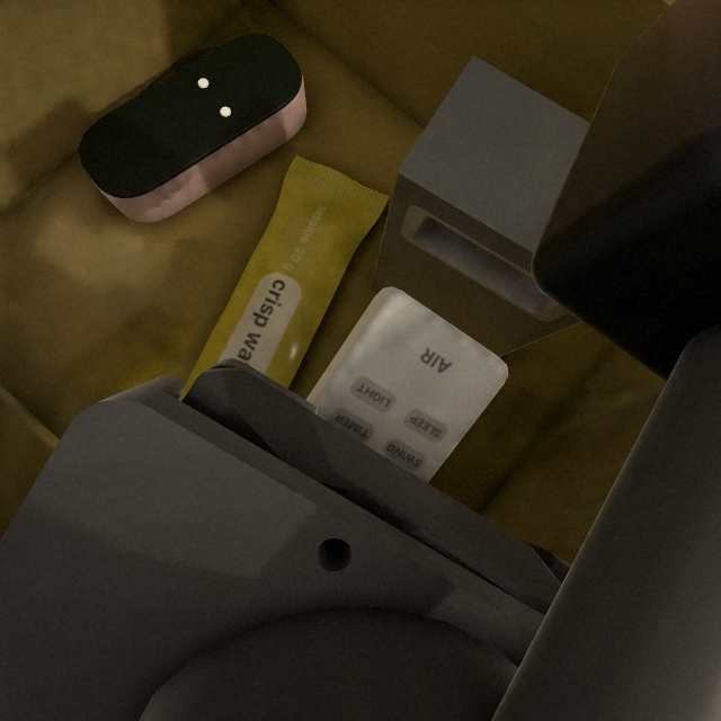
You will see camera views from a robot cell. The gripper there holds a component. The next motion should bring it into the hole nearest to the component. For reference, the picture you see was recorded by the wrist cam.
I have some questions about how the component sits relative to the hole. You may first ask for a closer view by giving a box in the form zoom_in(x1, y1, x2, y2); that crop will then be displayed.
zoom_in(350, 130, 720, 500)
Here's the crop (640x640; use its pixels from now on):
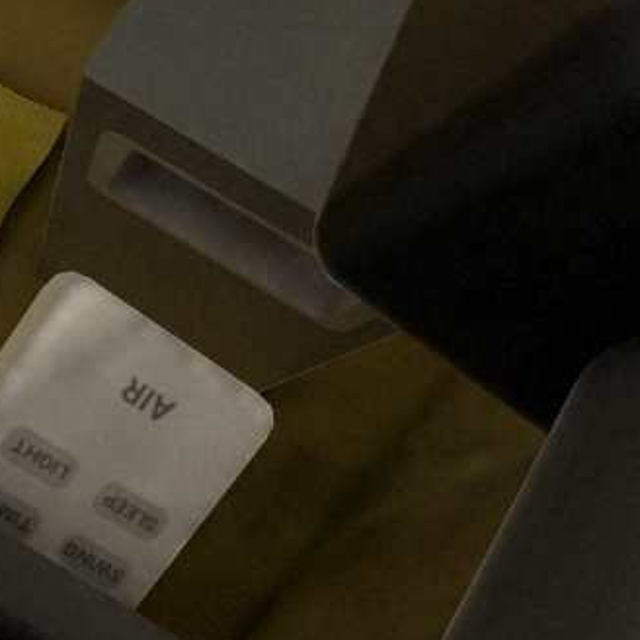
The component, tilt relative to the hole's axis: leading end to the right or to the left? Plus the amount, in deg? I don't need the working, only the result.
5° right
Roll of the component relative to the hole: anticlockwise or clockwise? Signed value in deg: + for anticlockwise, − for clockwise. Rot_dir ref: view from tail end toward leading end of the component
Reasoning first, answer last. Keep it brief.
Across its leading end, its midline runs from (75, 269) to (264, 397)
Matched to the hole, that would run from (73, 267) to (274, 404)
So it's rolled about 16° clockwise
So: -16
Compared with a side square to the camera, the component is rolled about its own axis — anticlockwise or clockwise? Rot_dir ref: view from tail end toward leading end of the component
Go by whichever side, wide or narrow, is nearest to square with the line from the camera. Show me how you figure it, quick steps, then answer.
Across its leading end, its midline runs from (75, 269) to (264, 397)
Square to the camera, that would run from (74, 268) to (276, 405)
So it's rolled about 21° clockwise
So: Clockwise
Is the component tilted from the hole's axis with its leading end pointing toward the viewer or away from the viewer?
Toward
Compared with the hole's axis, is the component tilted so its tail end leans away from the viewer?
Yes
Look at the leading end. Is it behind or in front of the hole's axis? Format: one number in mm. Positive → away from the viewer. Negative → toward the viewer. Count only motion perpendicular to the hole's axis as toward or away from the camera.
-0.3
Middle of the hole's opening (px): (230, 237)
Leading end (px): (173, 335)
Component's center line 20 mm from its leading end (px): (108, 425)
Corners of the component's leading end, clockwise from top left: (67, 263), (247, 385), (283, 410), (83, 275)
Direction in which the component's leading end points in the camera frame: [0.55, -0.81, -0.19]
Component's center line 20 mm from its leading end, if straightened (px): (117, 430)
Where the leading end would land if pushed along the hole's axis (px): (231, 237)
